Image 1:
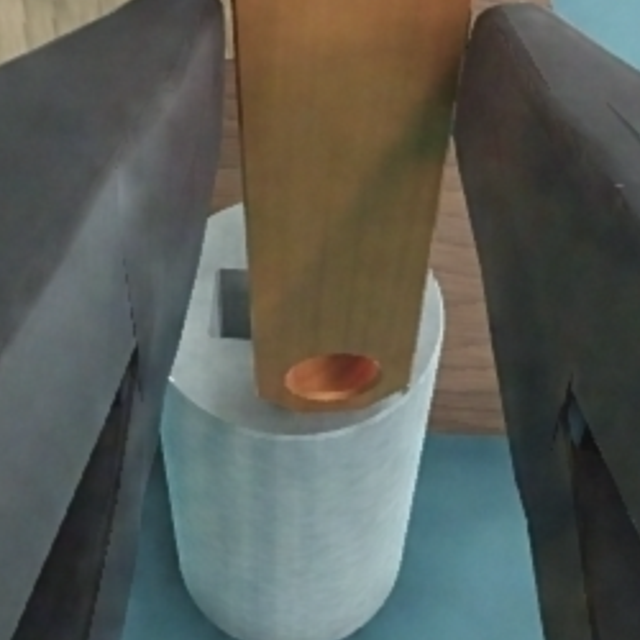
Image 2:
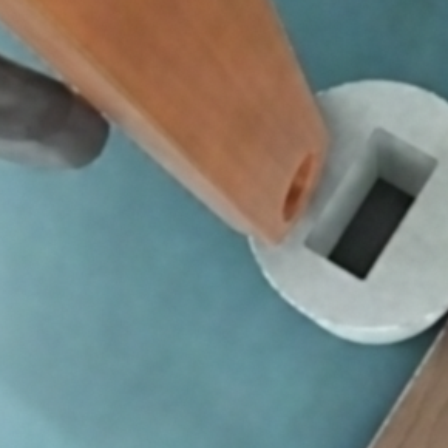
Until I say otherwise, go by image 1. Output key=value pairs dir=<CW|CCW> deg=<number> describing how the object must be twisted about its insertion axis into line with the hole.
dir=CW deg=7
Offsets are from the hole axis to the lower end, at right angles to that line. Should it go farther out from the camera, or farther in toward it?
Farther out from the camera, 9 mm.
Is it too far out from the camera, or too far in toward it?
Too far in toward the camera, 9 mm.
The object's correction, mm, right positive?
-4 mm
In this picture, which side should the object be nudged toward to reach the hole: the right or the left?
It should be nudged toward the left.
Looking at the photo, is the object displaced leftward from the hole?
No
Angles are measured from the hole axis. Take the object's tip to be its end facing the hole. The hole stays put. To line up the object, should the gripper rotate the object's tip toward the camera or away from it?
Rotate the tip 5° toward the camera.
